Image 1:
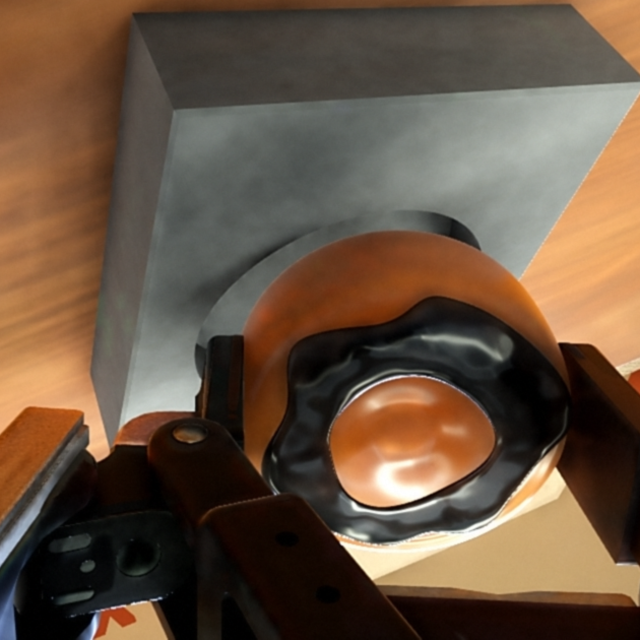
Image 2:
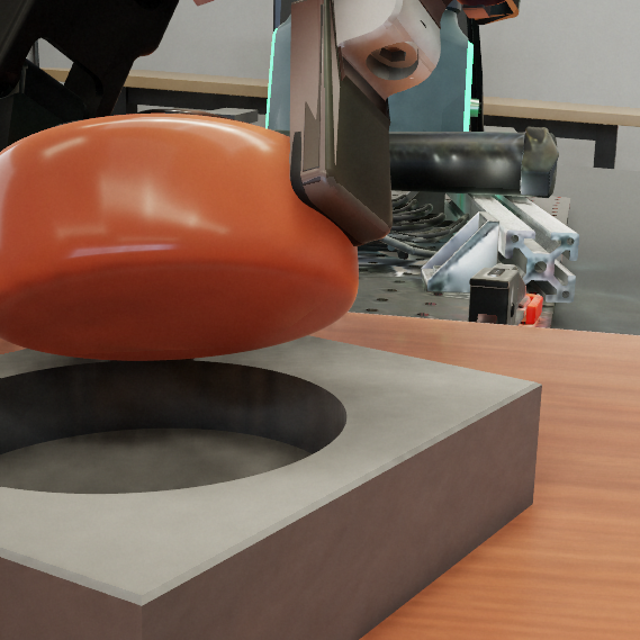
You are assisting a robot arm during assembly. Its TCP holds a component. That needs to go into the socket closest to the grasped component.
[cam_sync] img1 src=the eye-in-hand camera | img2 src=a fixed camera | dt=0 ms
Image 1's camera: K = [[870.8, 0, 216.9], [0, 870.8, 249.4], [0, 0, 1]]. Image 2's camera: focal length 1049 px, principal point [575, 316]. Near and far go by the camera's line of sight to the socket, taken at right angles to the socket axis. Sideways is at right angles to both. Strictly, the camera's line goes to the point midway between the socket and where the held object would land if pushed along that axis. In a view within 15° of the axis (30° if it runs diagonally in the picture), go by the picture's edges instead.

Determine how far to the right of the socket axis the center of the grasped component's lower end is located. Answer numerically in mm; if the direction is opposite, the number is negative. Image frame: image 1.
4.5
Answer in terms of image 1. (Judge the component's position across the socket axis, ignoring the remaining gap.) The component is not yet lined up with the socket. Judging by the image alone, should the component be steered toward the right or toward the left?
Toward the left
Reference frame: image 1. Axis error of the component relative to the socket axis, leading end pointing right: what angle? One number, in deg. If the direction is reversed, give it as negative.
9
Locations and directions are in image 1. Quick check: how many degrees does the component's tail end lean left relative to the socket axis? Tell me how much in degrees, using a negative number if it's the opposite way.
9
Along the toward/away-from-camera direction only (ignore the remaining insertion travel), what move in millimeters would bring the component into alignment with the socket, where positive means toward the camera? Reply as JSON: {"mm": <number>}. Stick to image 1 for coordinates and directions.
{"mm": -4.3}
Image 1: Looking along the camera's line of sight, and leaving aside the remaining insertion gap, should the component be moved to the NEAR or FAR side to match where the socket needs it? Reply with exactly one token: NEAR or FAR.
FAR
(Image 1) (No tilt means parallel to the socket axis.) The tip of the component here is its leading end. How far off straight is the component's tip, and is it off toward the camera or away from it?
30°, away from the camera
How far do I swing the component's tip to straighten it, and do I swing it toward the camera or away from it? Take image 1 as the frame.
30°, toward the camera
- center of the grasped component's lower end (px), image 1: [386, 359]
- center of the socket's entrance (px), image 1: [341, 319]
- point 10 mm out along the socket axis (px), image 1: [359, 356]
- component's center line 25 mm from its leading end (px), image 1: [405, 440]
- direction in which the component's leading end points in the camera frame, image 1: [0.04, -0.44, 0.90]
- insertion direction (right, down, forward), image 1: [-0.30, -0.73, 0.62]
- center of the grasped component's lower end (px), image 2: [178, 318]
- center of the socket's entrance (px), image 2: [143, 414]
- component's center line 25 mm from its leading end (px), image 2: [170, 178]
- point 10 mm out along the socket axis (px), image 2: [143, 355]
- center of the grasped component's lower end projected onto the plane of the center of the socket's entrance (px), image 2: [178, 407]
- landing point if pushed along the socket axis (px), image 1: [355, 300]
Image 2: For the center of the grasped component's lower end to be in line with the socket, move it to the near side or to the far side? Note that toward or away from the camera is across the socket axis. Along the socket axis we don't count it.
near side
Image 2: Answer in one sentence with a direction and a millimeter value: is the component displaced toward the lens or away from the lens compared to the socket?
It is displaced 3.2 mm away from the lens.
